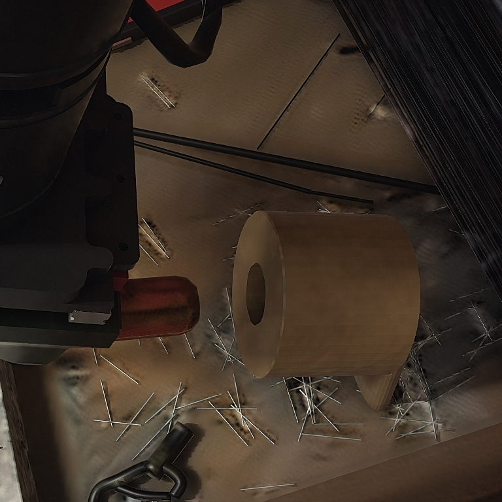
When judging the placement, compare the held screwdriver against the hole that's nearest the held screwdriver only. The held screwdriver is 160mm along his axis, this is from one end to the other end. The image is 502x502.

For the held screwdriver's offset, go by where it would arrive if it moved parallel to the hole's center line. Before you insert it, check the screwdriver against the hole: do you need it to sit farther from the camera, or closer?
Closer

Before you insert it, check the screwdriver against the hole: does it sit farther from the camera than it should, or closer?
Farther

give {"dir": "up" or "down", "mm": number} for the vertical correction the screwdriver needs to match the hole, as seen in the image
{"dir": "up", "mm": 3.3}

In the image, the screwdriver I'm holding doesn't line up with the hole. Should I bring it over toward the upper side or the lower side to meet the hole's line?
upper

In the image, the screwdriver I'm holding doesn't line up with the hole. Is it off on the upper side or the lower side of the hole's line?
lower

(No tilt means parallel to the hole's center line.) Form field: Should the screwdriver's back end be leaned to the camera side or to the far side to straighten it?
The back end should be leaned 9° to the camera side.

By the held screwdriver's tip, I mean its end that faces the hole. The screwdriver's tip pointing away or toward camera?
toward

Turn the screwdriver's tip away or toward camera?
away

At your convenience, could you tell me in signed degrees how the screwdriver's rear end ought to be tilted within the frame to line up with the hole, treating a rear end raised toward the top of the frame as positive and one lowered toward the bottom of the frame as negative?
+5°

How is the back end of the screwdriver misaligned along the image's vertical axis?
Tilted down

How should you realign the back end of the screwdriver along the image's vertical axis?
Tilt it up
